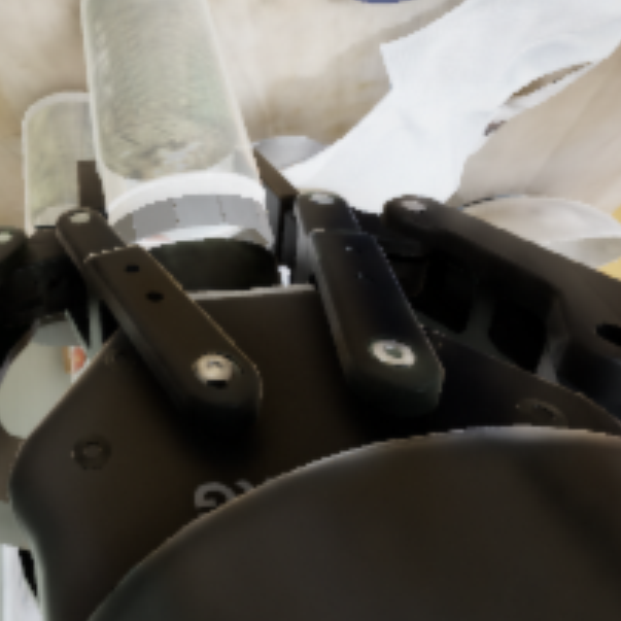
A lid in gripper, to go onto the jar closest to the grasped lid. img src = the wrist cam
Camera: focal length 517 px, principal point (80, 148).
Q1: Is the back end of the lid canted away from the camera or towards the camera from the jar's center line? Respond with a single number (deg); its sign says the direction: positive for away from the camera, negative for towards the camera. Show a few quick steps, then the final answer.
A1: If it were straight, the lid would be seen about 73° from end-on
It's seen about 69° from end-on
Its back end leans 73 - 69 = 4° towards the camera, so its leading end points away from the camera
Answer: -4
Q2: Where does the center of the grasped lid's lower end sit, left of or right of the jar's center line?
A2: Left
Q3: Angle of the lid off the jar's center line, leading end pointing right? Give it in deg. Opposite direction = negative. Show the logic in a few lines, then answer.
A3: Leading end at (186, 277)
10 mm back along its center line: (193, 312)
If it were straight, that would be at (193, 312)
The difference has a component of 0.2 px left
At about 3.68 px/mm, that's 0.2 / 3.68 = 0.1 mm
Its back end leans asin(0.1 / 10) = 1° that way, so its leading end points right
Answer: 1
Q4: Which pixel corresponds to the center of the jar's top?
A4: (190, 256)
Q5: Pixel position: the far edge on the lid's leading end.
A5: (192, 305)
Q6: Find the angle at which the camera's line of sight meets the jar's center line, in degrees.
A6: 71°
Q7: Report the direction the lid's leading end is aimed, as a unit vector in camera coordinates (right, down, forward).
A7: [-0.07, -0.80, 0.59]
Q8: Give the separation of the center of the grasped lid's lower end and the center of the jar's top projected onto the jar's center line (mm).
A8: 3.1 mm
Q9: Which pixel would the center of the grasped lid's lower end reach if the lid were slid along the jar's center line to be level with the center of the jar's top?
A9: (184, 267)
